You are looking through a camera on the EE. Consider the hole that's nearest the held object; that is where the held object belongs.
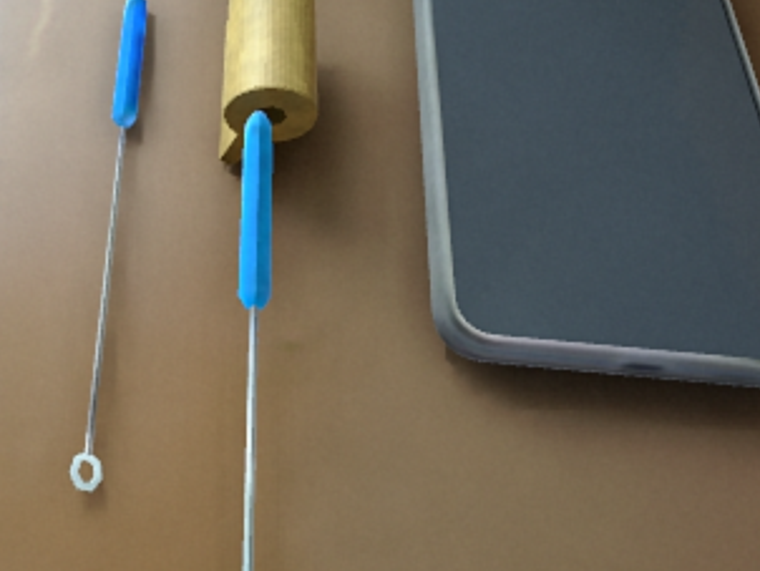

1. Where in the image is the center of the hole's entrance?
[270, 116]
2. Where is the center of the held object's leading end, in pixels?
[258, 115]
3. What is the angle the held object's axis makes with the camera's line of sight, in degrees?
50.5 degrees
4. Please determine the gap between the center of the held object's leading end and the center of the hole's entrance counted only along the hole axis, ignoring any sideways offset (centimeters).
0.44 cm
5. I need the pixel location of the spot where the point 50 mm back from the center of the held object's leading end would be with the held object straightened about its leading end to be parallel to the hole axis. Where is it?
[253, 339]
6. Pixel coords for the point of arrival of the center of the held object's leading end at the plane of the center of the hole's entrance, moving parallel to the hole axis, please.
[259, 99]
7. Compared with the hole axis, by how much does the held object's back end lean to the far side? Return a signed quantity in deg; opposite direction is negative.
-3.7
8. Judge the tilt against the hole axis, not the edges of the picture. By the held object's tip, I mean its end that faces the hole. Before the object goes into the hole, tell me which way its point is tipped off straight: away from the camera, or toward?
Away
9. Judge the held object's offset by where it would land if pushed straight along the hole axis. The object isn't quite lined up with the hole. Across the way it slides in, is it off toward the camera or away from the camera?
toward
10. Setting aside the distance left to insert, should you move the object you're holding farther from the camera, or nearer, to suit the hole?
Farther
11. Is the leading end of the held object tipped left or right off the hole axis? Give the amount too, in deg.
Right, 0.1 degrees
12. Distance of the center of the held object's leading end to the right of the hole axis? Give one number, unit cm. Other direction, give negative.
-0.25
